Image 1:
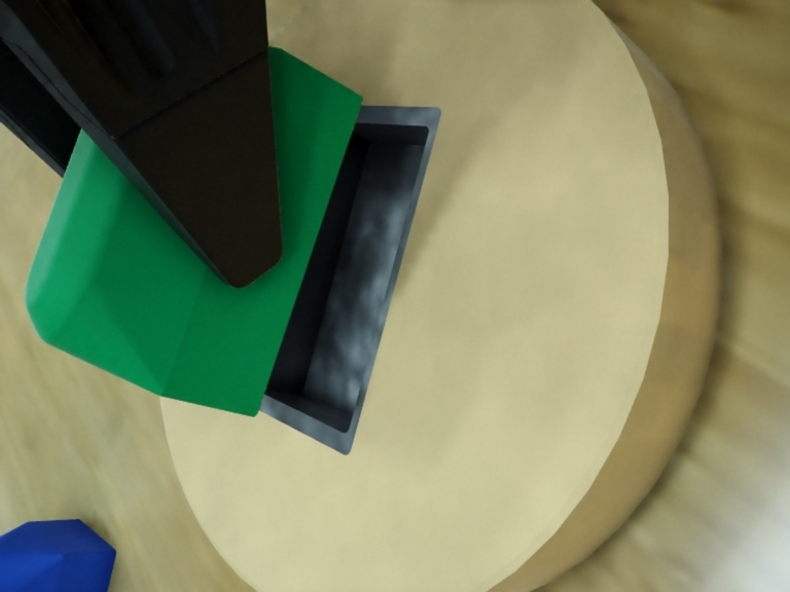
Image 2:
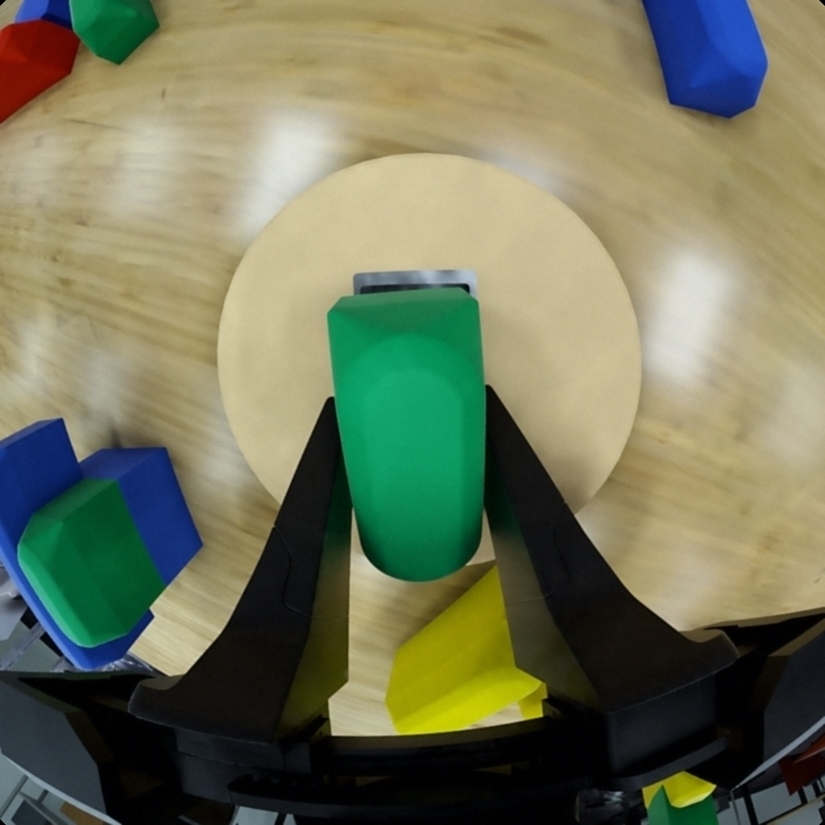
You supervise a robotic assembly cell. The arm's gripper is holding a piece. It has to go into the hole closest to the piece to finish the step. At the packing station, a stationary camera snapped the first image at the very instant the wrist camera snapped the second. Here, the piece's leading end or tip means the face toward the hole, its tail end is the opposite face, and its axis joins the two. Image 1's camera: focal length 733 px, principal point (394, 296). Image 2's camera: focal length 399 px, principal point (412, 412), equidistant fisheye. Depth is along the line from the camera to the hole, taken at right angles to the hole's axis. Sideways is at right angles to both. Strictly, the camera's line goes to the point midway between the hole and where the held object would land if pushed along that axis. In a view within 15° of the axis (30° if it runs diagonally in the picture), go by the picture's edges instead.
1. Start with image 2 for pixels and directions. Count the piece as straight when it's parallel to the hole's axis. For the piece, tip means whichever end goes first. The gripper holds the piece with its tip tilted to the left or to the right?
The tip is tilted to the left.
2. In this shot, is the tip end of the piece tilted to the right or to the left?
It's tilted to the left.
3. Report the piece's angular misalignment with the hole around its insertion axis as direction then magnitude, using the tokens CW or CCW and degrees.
CCW 2
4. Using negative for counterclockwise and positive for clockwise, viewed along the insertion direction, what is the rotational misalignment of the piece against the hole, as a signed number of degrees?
-2°
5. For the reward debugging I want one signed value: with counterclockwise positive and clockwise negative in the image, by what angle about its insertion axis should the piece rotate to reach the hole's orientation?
-2°
